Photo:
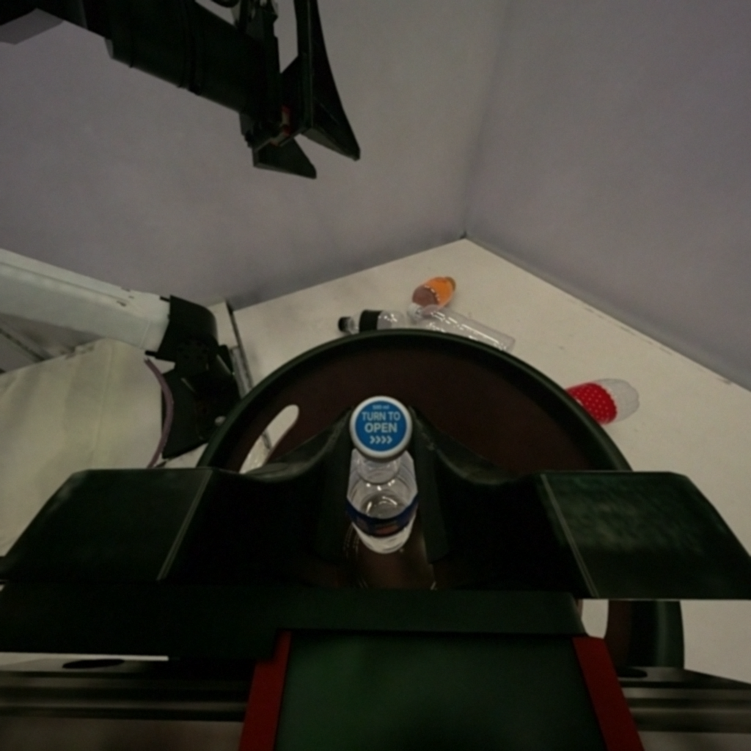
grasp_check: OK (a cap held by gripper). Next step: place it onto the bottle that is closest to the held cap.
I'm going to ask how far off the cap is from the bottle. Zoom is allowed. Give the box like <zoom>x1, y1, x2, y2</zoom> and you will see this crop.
<zoom>310, 380, 430, 500</zoom>
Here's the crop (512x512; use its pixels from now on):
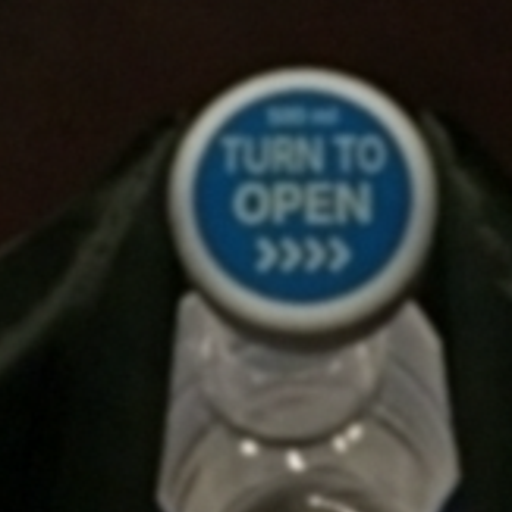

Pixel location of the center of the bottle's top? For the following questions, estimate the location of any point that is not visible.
(284, 301)

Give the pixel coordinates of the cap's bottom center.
(305, 224)

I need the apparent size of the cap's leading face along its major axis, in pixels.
253 px

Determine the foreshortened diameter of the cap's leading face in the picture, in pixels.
249 px

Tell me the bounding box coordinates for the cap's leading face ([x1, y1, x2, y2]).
[180, 106, 432, 355]

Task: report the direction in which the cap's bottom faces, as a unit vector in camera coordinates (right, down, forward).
[0.05, 0.44, 0.90]

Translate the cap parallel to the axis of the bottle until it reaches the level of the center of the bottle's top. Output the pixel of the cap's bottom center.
(312, 325)

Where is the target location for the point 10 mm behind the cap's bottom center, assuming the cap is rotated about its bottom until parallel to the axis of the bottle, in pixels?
(302, 183)

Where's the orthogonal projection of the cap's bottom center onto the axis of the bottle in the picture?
(272, 197)

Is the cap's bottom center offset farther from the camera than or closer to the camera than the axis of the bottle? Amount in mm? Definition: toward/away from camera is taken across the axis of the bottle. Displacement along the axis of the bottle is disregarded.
closer, 4.2 mm

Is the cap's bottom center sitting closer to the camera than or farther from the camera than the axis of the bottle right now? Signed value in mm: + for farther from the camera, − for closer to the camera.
-4.2

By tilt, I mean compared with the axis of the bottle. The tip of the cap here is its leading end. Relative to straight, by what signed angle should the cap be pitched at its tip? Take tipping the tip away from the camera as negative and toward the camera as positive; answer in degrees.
+14°

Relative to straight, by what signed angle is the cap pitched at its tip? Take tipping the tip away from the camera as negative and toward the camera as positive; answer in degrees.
-14°

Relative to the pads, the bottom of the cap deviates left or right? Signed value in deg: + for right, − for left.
0
